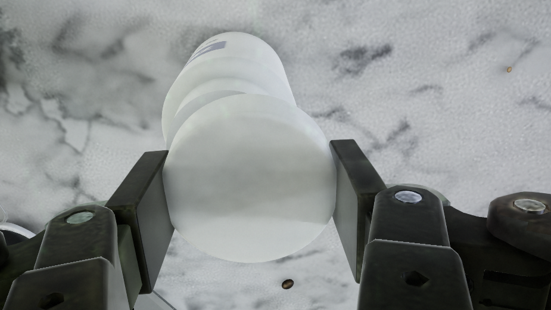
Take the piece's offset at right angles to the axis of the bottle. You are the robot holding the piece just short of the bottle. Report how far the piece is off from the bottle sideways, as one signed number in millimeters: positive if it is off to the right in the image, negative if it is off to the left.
+7 mm

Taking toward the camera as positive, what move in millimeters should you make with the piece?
-2 mm

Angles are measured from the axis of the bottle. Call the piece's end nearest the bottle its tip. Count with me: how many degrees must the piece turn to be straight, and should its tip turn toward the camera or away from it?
4.0 degrees, away from the camera.
